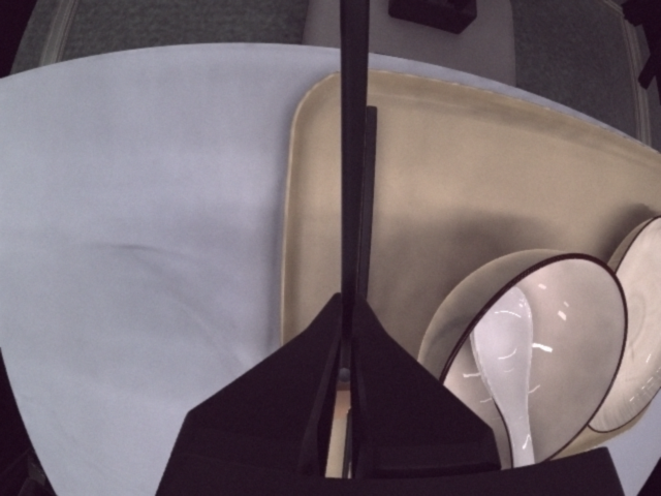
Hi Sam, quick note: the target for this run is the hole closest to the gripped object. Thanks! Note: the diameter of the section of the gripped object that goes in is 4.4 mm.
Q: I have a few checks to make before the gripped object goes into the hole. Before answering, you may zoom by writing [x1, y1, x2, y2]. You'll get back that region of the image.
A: [290, 310, 400, 420]
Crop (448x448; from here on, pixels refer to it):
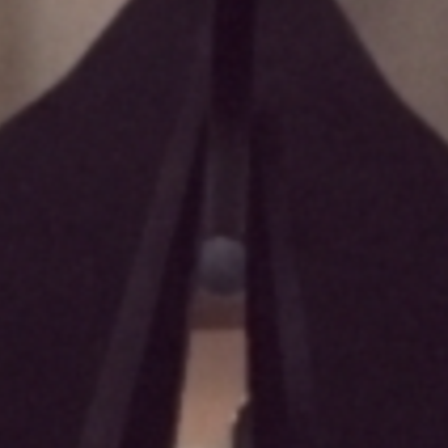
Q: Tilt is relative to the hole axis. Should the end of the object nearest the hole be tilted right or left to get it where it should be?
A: left
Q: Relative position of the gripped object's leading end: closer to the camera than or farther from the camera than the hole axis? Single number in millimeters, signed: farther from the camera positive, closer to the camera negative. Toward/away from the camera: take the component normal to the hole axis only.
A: 2.8
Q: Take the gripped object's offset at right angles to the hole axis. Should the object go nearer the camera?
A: Yes
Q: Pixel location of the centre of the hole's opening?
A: [222, 266]
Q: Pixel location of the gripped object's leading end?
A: [226, 223]
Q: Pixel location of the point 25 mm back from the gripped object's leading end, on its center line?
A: [232, 86]
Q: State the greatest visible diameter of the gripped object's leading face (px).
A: 43 px
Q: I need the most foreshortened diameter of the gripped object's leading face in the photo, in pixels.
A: 37 px
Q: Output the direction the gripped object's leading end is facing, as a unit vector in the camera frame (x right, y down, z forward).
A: [0.02, 0.75, 0.66]
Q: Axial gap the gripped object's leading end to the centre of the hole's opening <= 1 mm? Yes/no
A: no
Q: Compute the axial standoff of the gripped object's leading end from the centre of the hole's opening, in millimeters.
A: 3.9 mm
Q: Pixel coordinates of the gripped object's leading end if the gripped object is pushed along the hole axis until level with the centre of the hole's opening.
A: [221, 241]
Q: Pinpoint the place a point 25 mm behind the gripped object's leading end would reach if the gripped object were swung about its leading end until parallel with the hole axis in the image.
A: [267, 87]
